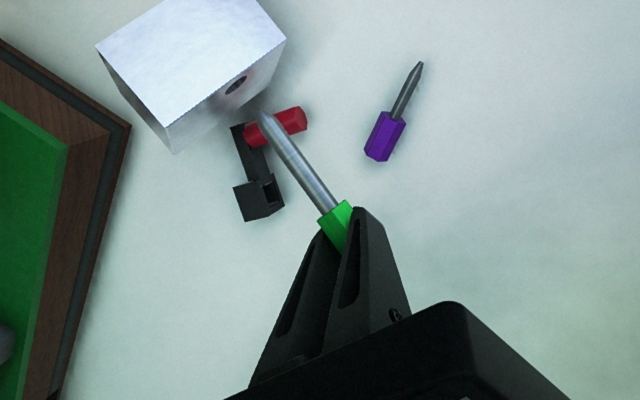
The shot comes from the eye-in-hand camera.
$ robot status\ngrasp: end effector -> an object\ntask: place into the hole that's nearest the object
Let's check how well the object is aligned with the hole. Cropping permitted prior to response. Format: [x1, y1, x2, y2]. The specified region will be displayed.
[200, 10, 350, 160]
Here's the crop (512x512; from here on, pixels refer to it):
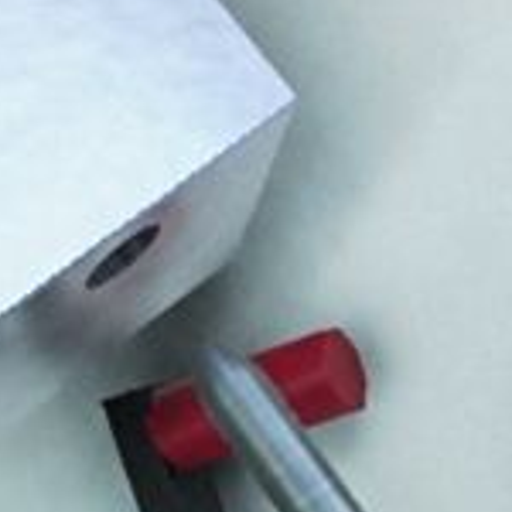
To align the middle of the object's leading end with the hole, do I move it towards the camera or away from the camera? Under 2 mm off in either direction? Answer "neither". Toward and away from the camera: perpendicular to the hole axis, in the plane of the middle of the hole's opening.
neither
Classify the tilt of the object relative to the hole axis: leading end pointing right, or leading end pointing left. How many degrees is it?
Right, 4 deg
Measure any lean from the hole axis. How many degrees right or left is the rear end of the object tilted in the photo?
4° left.
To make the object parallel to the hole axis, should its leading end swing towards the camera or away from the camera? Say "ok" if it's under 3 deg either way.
Towards
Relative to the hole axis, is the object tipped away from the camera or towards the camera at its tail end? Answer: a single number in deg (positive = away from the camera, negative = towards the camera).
-5
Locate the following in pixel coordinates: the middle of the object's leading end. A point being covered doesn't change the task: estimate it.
(201, 347)
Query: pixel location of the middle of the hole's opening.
(122, 256)
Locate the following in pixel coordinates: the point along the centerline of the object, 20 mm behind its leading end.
(305, 489)
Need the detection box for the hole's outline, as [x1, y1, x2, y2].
[85, 224, 160, 288]
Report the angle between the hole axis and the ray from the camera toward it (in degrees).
77 deg
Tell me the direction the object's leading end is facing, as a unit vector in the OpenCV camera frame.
[-0.59, -0.81, 0.00]
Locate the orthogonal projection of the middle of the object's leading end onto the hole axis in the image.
(200, 349)
